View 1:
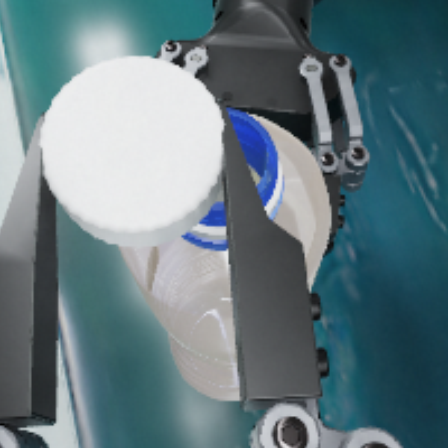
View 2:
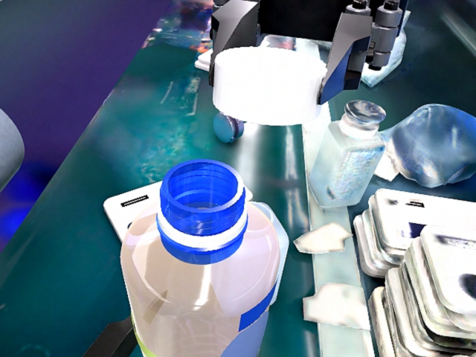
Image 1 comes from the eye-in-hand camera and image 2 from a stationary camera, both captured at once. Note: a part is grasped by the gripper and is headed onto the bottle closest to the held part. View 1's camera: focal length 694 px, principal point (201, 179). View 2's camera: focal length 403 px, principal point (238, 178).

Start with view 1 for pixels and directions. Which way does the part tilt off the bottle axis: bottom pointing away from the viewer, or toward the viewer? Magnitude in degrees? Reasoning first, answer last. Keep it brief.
If it were straight, the part would be seen about 28° from end-on
It's seen about 18° from end-on
Its back end leans 28 - 18 = 10° toward the viewer, so its bottom points away from the viewer
=> 10 degrees away
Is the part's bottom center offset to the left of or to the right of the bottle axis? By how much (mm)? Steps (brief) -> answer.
Bottom at (139, 163), bottle at (217, 156)
Gap along the axis ≈ 29.3 mm
Pushed straight on, it lands at (155, 214)
Its miss has a component of 72.1 px to the left
Scale that way ≈ 3.9 px/mm
Offset = 72.1 / 3.9 = 18.5 mm
=> 18.5 mm left
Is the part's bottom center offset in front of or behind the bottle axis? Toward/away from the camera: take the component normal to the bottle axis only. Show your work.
View 1: bottom at (139, 163), bottle at (217, 156)
View 2: bottom at (266, 104), bottle at (203, 183)
Let g be the gap along the axis, d the offset away from view 1's camera, and s the offset to the right in view 1
s ≈ -18.5 mm
In view 1 it looks -0.1 mm out along the axis: 0.45 g + 0.89 d + 0.1 s = -0.1
In view 2 it looks 27.6 mm out along the axis: 0.75 g - 0.64 d + 0.15 s = 27.6
Solving: g = 29.5 mm, d = -12.9 mm
=> in front
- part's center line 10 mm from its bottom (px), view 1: (134, 148)
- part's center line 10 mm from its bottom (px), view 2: (270, 75)
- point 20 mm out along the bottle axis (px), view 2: (204, 139)
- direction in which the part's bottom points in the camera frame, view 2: [-0.07, 0.86, 0.51]
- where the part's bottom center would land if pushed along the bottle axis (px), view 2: (257, 170)
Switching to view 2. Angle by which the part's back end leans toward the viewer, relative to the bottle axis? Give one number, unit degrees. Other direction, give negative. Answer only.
-9
